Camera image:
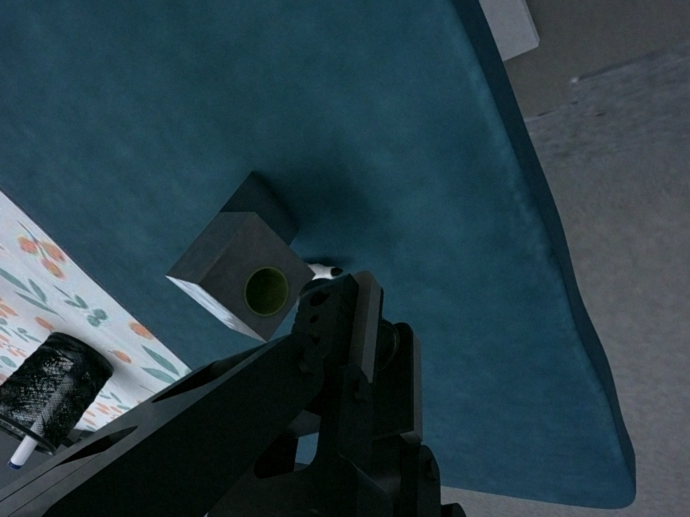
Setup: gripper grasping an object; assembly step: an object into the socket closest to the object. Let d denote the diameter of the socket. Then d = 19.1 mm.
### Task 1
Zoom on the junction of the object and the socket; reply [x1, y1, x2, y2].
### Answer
[250, 220, 390, 360]
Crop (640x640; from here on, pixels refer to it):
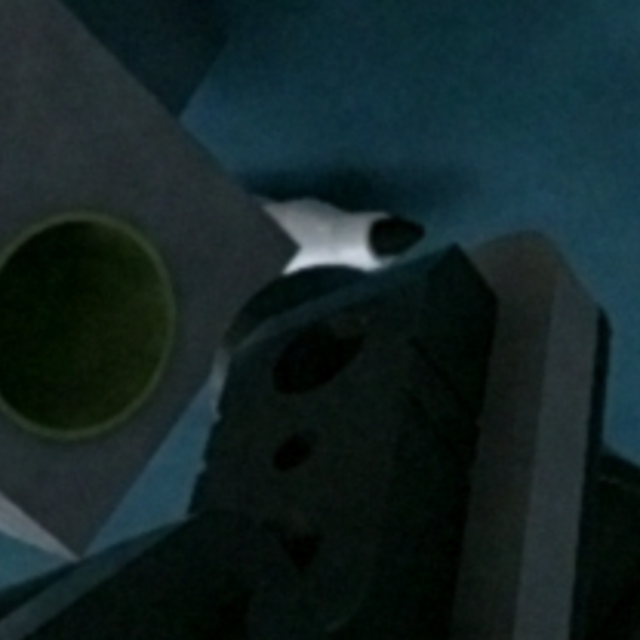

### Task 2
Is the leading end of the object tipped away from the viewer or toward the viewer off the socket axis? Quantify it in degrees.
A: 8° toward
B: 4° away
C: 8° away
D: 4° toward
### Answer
C

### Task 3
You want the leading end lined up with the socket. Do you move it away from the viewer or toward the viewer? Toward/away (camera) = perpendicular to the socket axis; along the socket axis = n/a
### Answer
away

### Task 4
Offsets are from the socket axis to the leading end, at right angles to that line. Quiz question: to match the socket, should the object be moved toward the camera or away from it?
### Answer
Away from it

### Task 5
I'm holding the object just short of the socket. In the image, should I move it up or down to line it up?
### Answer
down

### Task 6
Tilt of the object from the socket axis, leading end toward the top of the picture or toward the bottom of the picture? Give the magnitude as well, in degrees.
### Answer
13° up

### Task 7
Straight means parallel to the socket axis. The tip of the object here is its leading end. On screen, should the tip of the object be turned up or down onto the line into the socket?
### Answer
down
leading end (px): (315, 370)
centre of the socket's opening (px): (77, 325)
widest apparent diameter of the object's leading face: 228 px
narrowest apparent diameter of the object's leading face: 193 px
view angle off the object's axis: 31°
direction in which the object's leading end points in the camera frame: [-0.45, -0.25, 0.86]
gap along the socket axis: 39 mm
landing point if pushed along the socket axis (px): (63, 311)
